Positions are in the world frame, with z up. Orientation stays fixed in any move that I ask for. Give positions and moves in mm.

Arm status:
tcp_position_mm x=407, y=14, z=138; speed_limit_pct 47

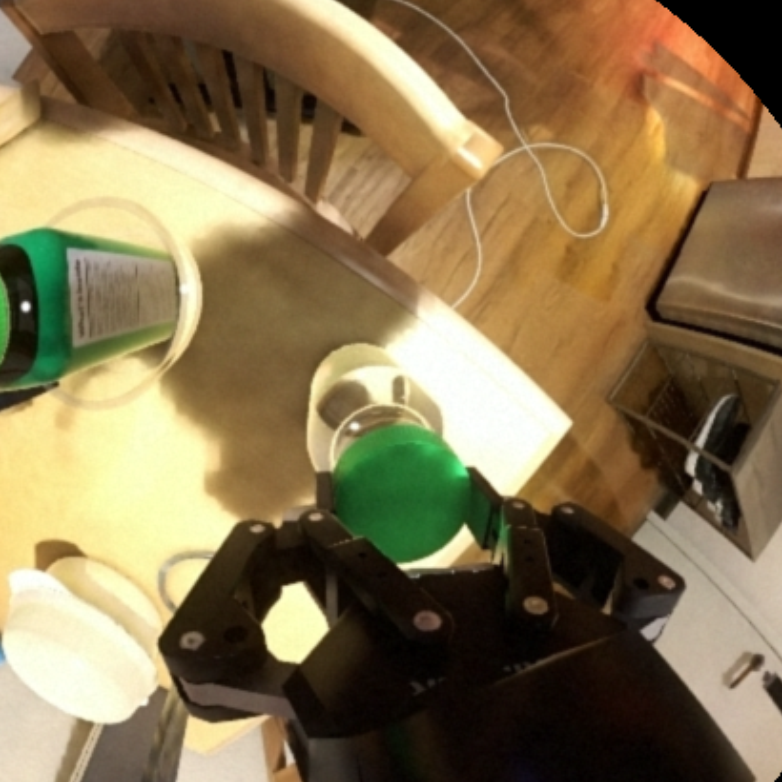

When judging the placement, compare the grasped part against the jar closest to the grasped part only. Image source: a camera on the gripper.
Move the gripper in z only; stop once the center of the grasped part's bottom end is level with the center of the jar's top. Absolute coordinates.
x=407, y=14, z=111
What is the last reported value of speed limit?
47%
